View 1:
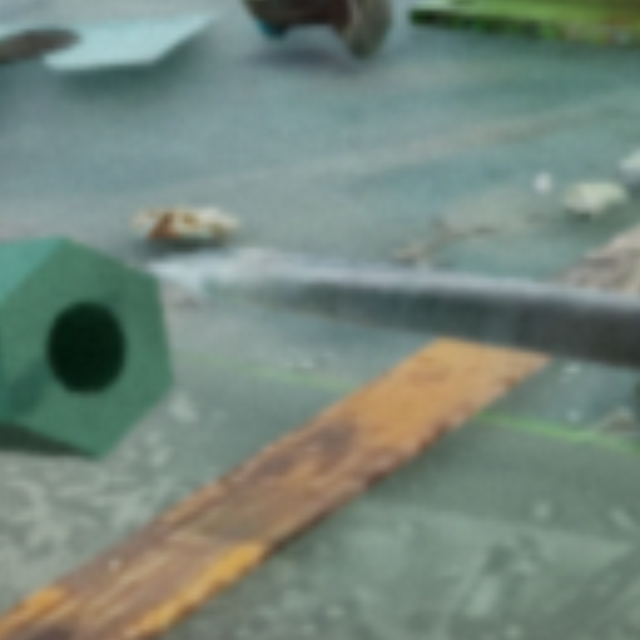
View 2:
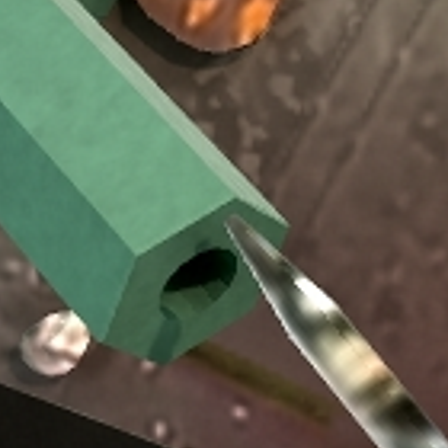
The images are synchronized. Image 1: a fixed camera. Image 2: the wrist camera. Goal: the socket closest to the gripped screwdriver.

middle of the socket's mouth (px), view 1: (87, 348)
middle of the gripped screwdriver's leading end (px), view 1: (156, 265)
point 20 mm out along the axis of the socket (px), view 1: (198, 347)
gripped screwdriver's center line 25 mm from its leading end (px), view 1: (291, 283)
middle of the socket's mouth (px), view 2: (198, 284)
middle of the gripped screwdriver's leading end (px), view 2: (230, 219)
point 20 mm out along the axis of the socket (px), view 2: (315, 414)
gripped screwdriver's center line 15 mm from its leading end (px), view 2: (320, 329)
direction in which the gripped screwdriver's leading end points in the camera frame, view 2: [-0.63, -0.69, 0.36]
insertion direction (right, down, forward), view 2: [-0.65, -0.61, 0.45]
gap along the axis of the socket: 2 mm
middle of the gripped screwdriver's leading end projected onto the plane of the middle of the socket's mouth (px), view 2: (217, 204)
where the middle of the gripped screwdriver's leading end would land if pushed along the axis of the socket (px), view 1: (144, 265)
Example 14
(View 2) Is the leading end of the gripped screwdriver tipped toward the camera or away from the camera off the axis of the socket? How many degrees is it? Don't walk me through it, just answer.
6.5° toward
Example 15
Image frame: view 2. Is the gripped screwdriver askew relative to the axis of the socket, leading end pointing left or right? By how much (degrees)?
3.3° right
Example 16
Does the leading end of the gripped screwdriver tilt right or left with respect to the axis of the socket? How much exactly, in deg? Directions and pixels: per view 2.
3.3° right
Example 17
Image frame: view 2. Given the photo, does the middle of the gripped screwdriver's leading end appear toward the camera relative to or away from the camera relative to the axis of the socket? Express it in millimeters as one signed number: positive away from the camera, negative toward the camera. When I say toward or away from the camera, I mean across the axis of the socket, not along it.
-9
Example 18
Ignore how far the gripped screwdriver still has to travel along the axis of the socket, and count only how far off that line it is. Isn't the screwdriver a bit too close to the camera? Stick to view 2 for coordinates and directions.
Yes
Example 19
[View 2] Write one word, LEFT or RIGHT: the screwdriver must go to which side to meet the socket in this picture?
LEFT
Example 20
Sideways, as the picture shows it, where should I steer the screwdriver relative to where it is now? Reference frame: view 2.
Further left
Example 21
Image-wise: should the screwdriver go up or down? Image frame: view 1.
Down
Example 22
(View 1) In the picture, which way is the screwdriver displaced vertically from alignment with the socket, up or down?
Up
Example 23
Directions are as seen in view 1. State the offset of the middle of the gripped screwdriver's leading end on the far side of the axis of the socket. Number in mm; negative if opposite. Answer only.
7
